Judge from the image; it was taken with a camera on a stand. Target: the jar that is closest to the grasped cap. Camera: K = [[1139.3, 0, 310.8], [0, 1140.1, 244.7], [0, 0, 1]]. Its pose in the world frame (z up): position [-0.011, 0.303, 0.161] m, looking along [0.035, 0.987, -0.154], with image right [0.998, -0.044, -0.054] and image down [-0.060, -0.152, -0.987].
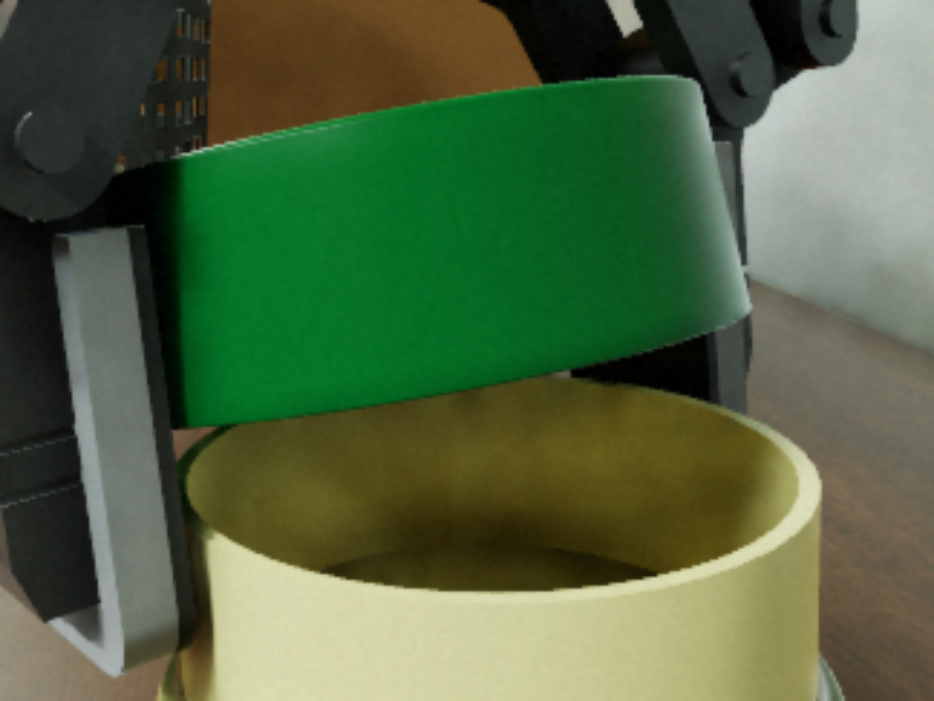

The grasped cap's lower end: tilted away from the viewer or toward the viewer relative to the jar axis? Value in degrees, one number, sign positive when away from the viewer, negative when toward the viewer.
-9
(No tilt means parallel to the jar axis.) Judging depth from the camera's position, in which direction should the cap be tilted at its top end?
Toward the camera's position
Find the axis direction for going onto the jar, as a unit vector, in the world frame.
[0.00, 0.00, -1.00]
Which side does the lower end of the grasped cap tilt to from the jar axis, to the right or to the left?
right
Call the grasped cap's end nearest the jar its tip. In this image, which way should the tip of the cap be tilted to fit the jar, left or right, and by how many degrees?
Left, 8 degrees
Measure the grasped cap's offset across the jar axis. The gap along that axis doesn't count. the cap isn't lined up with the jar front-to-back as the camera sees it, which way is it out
back, away from the camera
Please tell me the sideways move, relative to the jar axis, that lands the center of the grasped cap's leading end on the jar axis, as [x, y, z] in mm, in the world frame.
[5.0, -10.6, 0.0]
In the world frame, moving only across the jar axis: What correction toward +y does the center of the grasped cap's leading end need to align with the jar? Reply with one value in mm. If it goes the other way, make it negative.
-10.6
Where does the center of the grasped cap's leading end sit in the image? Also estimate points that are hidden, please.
[413, 358]
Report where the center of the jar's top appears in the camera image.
[481, 458]
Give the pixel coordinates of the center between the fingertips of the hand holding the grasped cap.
[429, 525]
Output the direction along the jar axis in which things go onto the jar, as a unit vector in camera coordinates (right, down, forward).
[0.05, 0.99, 0.15]
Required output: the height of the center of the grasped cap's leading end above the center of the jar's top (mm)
7.8
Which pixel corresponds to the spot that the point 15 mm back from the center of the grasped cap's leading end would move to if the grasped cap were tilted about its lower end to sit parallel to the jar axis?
[407, 218]
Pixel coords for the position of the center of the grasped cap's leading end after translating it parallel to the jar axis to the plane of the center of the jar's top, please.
[416, 428]
